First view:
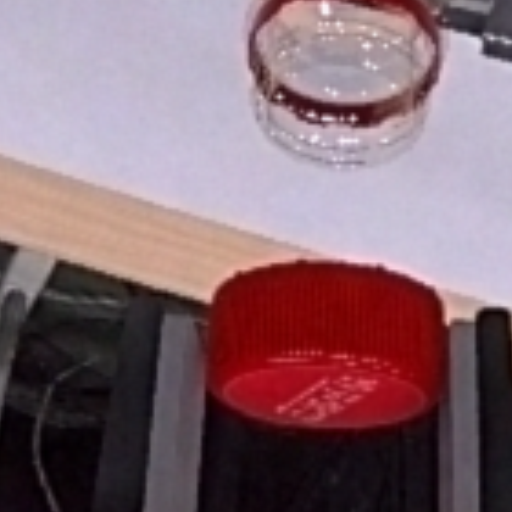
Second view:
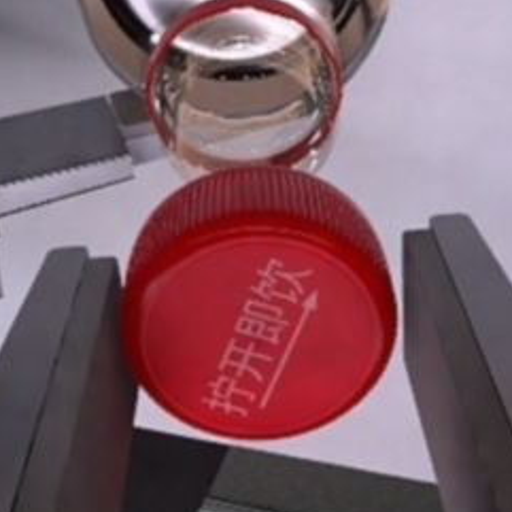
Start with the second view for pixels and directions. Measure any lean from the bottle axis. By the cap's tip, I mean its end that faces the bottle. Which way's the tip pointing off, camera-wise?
Away from the camera.
